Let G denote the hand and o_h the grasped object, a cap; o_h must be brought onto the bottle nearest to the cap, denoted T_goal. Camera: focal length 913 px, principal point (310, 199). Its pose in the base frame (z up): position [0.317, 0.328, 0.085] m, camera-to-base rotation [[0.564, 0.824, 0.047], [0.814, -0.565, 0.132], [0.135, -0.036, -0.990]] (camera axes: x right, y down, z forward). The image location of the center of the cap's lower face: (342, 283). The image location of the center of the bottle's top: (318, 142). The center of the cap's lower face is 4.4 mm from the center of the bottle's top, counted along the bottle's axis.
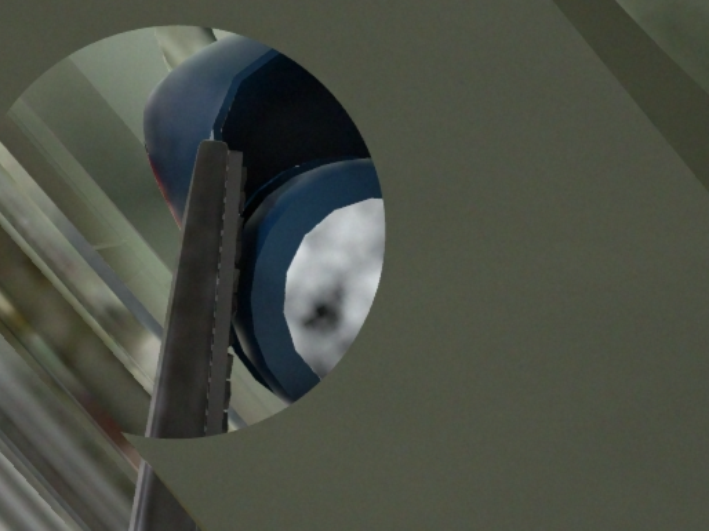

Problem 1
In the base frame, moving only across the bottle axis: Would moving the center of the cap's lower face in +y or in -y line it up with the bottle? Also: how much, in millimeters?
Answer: 11 mm +y

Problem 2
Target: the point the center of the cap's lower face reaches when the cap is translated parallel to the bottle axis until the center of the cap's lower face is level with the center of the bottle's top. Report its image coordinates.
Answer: (337, 281)

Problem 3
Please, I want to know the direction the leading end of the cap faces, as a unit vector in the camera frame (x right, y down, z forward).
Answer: [-0.19, 0.01, 0.98]

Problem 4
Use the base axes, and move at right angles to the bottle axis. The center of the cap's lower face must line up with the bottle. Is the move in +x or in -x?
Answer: -x

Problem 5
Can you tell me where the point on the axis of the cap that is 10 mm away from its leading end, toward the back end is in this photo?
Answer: (356, 288)

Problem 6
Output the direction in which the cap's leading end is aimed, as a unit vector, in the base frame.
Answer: [-0.06, -0.03, -1.00]

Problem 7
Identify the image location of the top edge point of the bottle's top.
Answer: (318, 38)

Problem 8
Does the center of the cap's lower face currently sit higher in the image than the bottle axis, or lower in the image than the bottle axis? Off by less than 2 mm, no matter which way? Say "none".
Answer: Lower

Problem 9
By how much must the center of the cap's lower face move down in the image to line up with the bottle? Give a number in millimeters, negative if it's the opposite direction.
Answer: -24

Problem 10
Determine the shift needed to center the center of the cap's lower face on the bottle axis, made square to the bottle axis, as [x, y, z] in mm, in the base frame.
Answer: [-21.4, 10.8, 0.0]

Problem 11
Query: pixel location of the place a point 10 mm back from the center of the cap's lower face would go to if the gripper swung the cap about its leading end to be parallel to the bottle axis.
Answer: (353, 286)

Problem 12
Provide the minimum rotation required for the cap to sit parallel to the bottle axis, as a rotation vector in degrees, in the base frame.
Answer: [2, -3, 0]

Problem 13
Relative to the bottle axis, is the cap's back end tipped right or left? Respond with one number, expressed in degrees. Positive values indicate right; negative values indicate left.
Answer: 3.1

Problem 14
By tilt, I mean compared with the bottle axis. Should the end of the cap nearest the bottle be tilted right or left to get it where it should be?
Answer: right
